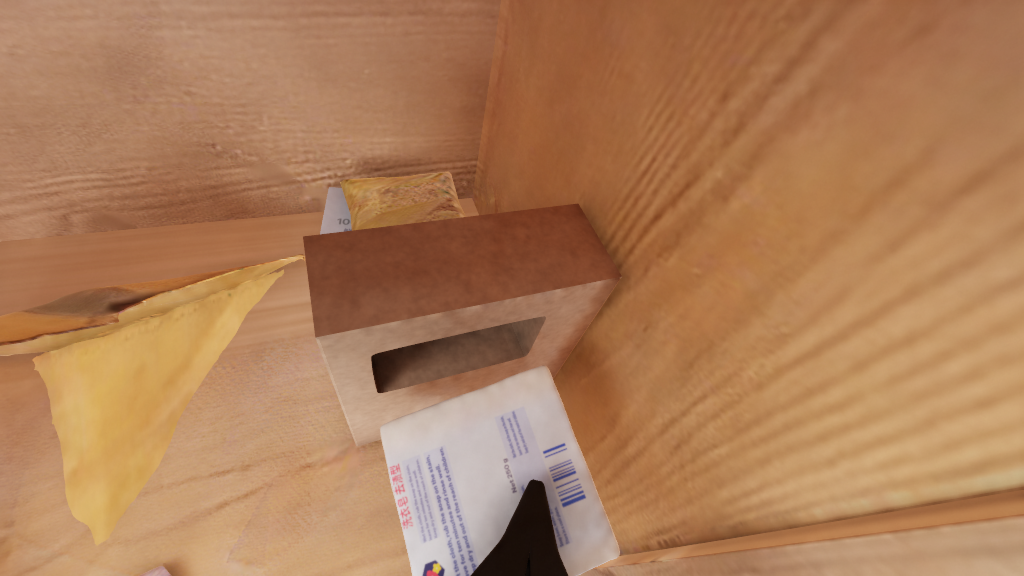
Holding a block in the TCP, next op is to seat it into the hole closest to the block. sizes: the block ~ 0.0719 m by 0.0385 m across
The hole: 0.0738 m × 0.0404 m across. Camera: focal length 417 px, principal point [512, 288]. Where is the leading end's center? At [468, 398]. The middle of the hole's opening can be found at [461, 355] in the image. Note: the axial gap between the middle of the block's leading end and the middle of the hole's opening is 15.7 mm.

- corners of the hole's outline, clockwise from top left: [369, 354], [548, 314], [527, 356], [376, 395]
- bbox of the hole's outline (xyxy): [369, 314, 548, 395]
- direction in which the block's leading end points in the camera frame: [-0.35, -0.86, 0.37]
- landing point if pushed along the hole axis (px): [458, 366]
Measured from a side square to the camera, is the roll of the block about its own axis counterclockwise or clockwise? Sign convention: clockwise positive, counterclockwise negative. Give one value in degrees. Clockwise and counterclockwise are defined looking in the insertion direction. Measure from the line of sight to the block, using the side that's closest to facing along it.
-4
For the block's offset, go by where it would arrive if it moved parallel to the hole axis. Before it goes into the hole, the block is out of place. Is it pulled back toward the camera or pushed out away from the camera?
Pushed out
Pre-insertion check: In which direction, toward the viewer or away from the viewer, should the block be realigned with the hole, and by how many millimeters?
Toward the viewer, 10 mm
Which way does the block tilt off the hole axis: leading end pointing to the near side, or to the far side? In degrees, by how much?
near side, 8°
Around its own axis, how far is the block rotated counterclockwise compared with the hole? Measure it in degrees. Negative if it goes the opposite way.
16
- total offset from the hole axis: 11 mm
